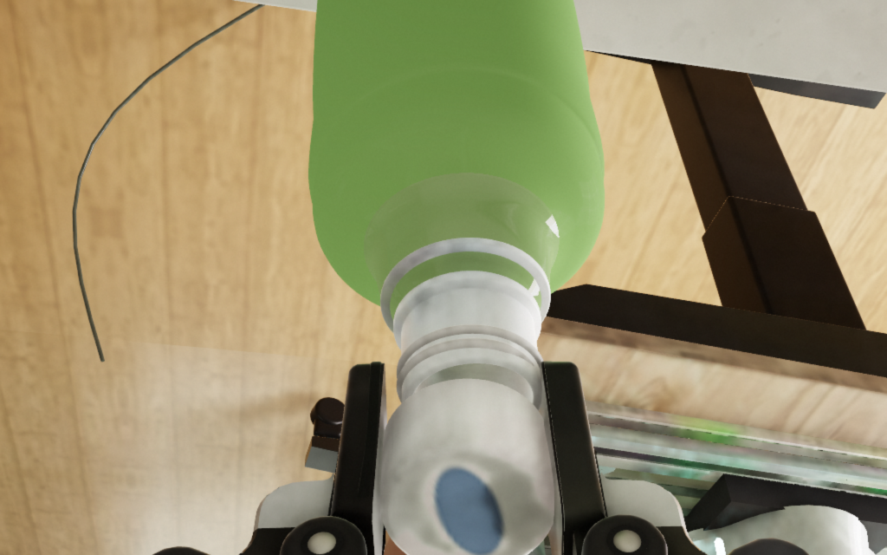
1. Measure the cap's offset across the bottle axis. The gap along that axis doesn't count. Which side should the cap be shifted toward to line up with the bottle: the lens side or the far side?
the lens side
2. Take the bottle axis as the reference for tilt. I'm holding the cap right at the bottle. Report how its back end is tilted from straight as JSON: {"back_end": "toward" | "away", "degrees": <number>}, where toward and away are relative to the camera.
{"back_end": "toward", "degrees": 15}
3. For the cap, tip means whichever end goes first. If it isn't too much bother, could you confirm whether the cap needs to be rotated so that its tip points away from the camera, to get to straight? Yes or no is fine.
No
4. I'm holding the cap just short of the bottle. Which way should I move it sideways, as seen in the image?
Right.
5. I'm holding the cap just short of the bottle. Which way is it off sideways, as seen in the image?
Left.
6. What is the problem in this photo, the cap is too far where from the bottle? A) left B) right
A
